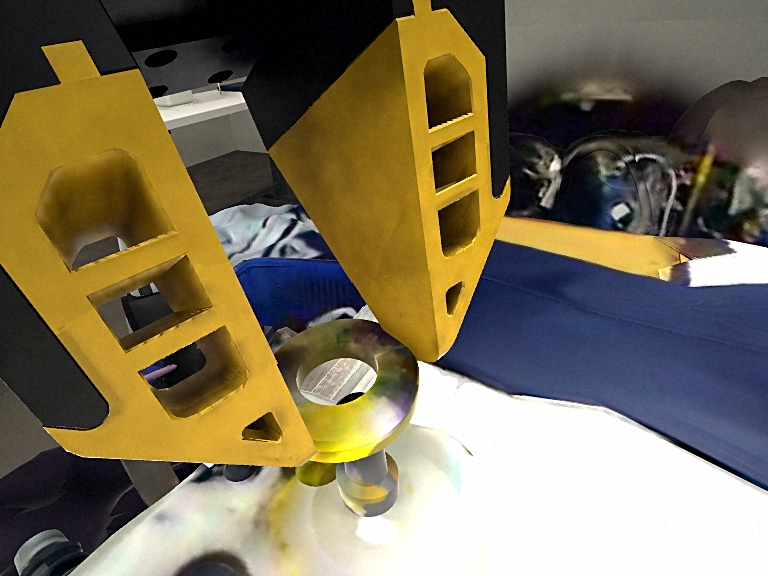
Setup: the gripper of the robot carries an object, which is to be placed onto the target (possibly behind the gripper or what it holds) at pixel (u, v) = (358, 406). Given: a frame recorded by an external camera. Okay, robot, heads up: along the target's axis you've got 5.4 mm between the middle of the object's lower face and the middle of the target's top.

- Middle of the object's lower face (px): [342, 387]
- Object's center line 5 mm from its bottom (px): [339, 372]
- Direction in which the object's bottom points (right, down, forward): [0.08, 0.80, 0.59]

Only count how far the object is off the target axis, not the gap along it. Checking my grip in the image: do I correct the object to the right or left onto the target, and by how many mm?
Right, 3 mm

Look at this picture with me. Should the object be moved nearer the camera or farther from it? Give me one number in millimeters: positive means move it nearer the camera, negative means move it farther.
+1 mm

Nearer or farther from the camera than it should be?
farther

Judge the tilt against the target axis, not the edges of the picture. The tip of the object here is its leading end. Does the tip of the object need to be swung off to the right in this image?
No.

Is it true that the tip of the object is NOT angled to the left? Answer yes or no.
yes

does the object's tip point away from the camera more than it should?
yes

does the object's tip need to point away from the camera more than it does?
no
